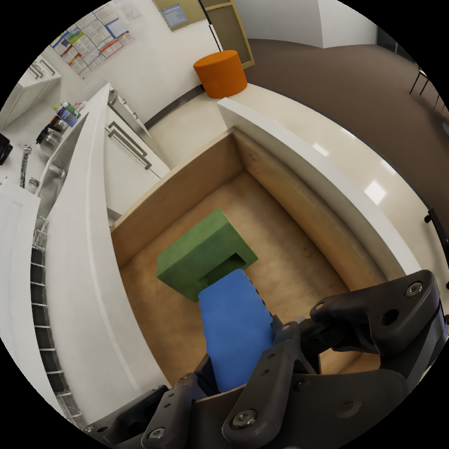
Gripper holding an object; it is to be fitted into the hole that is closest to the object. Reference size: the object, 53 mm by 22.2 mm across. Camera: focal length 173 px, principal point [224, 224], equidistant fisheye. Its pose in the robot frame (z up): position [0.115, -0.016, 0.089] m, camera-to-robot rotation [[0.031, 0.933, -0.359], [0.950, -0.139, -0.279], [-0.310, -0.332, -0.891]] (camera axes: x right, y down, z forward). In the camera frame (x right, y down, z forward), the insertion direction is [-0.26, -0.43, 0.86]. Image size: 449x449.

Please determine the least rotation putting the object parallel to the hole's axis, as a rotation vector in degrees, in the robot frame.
[-4, 9, -2]
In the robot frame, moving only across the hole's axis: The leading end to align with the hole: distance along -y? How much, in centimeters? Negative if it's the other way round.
-0.32
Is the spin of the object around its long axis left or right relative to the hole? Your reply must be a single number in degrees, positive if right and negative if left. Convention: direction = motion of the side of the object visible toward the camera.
+6
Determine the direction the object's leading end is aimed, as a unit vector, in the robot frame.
[-0.62, -0.42, -0.67]
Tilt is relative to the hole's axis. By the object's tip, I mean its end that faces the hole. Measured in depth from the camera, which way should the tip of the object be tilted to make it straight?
Toward the camera
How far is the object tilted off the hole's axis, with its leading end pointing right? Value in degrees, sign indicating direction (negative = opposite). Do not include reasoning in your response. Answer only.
+1
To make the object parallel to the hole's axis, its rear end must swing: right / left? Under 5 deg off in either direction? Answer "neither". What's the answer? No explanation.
neither
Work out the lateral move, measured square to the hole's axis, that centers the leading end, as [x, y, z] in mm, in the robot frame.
[-1.0, 3.2, -1.2]
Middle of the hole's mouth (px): [222, 272]
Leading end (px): [224, 286]
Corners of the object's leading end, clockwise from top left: [199, 291], [238, 267], [248, 281], [211, 303]
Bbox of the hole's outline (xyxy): [197, 251, 246, 289]
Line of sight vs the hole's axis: 44 deg
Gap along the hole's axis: 2.11 cm
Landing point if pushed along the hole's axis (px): [219, 273]
